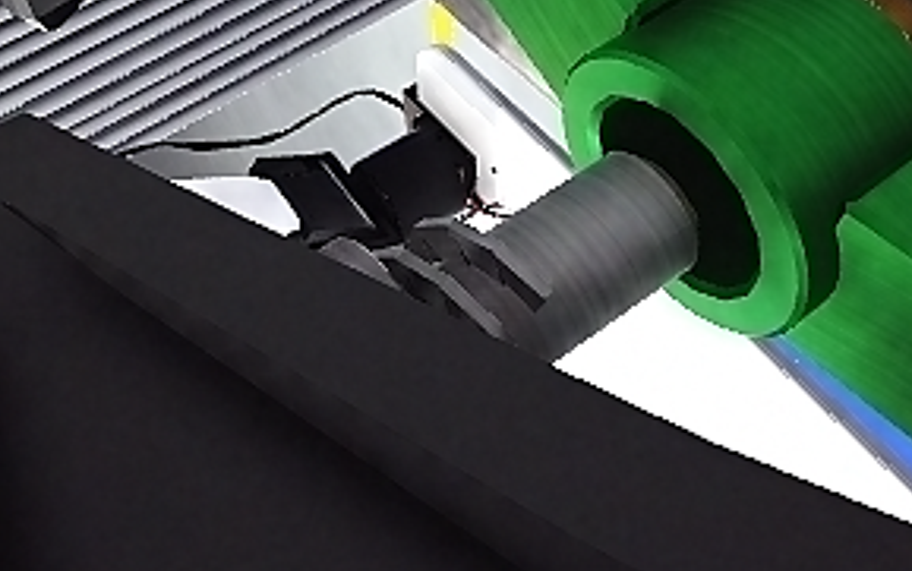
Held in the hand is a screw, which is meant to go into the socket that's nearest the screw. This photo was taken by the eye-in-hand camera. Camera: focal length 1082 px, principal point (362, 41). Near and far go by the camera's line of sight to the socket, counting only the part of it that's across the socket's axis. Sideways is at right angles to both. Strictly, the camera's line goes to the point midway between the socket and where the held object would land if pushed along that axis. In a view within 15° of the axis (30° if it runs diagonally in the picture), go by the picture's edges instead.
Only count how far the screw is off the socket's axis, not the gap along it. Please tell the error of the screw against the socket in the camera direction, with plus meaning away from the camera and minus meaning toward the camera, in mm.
-2.9 mm
